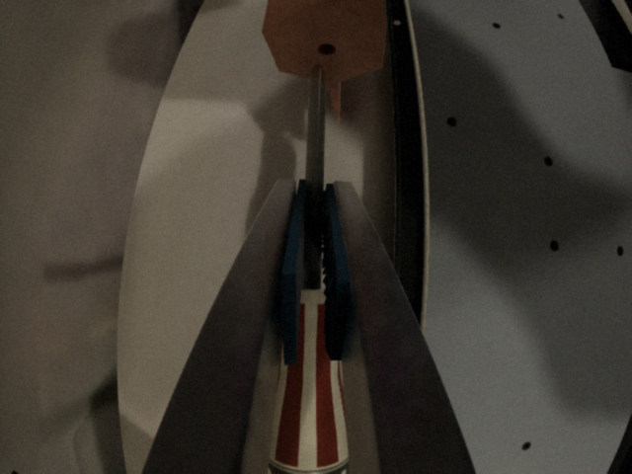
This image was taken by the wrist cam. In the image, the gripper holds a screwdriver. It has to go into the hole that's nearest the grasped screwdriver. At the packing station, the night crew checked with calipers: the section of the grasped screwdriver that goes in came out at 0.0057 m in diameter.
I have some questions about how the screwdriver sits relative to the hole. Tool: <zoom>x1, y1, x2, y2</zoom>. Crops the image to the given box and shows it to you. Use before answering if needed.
<zoom>280, 20, 390, 130</zoom>
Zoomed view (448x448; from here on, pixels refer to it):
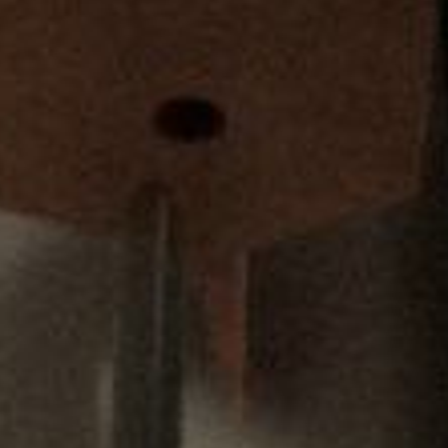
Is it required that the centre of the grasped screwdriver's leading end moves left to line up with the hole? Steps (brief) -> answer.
Leading end at (154, 158), hole at (189, 120)
Gap along the axis ≈ 3.2 mm
Pushed straight in, it lands at (156, 132)
Its miss has a component of 32.5 px left
Scale that way ≈ 11.38 px/mm
Offset = 32.5 / 11.38 = 2.9 mm
Final answer: no
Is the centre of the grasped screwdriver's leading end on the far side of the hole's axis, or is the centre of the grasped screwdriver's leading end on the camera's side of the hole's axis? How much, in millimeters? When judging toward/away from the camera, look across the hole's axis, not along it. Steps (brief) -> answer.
Leading end at (154, 158), hole at (189, 120)
Gap along the axis ≈ 3.2 mm
Pushed straight in, it lands at (156, 132)
Its miss has a component of 13.3 px away from the camera
Scale that way ≈ 6.92 px/mm
Offset = 13.3 / 6.92 = 1.9 mm
Final answer: far side, 1.9 mm
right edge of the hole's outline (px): (226, 122)
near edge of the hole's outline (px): (190, 97)
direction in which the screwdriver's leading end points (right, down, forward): [0.03, -0.99, 0.10]
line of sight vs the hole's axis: 49 deg
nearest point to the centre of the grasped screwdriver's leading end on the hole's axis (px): (188, 146)
